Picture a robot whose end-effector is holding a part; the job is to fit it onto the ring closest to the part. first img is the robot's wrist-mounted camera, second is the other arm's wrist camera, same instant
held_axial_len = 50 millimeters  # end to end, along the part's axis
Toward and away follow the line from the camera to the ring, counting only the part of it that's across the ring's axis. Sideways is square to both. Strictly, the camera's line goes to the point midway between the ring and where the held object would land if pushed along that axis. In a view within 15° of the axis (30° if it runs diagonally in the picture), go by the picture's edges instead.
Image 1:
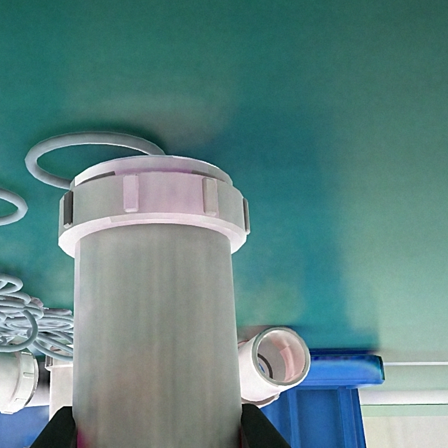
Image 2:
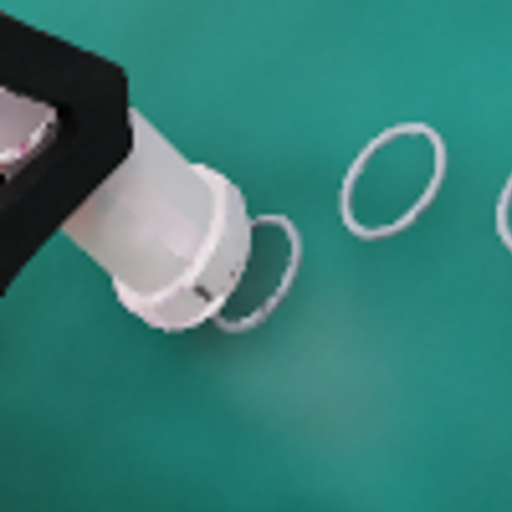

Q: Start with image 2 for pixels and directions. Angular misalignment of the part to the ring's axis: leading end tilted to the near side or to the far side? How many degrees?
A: near side, 0.4°
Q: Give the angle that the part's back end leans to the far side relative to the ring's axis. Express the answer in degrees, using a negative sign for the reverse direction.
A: 0.4
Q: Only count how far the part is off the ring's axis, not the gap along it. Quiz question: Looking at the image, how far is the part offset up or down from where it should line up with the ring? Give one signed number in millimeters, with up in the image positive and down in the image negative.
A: -5.6 mm
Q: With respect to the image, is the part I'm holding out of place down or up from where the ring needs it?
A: down
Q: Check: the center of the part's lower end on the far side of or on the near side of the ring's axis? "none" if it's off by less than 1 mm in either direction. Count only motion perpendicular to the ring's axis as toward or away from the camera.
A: far side
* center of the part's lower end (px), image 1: (151, 185)
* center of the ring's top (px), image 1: (96, 169)
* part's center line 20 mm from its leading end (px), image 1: (154, 306)
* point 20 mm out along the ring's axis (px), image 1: (95, 285)
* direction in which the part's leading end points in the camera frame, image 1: [-0.02, -0.93, 0.37]
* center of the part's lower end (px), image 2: (201, 266)
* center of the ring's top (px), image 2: (249, 269)
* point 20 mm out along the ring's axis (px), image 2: (183, 207)
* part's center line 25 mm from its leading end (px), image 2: (116, 188)
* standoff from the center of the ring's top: 4.0 mm
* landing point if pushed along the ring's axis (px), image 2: (214, 277)
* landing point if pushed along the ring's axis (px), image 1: (150, 162)
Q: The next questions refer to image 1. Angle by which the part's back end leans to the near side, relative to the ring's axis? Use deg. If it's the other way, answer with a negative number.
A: 0.6
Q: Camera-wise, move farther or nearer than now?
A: Farther
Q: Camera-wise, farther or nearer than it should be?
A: Nearer
